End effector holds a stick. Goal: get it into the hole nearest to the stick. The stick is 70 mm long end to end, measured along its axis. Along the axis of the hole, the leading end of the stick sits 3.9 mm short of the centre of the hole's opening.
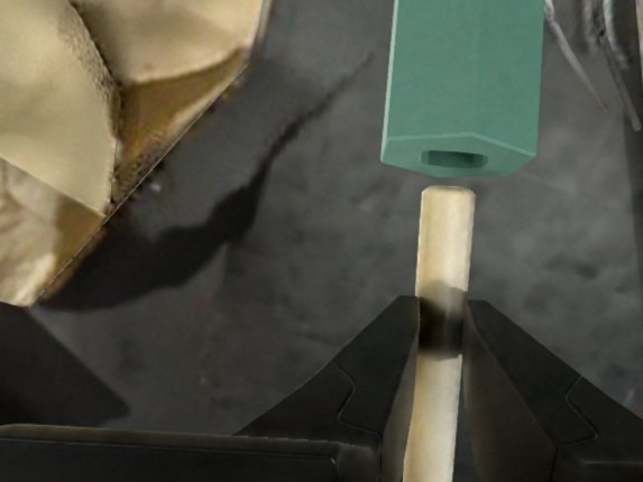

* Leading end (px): [449, 186]
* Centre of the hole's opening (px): [453, 159]
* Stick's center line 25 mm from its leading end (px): [440, 307]
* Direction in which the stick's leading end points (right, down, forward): [0.06, -0.99, -0.16]
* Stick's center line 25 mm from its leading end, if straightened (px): [440, 311]
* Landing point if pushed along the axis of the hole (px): [450, 168]
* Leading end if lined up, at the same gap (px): [452, 179]
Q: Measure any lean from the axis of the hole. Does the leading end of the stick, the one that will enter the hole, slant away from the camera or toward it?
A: toward
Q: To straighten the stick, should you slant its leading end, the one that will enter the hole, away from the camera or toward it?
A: away
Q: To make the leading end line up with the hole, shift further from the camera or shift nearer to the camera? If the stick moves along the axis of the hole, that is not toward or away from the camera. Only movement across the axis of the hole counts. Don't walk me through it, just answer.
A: Nearer
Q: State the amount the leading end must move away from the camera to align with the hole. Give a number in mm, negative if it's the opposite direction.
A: -6.4
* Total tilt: 16 deg
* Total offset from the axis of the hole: 6.4 mm
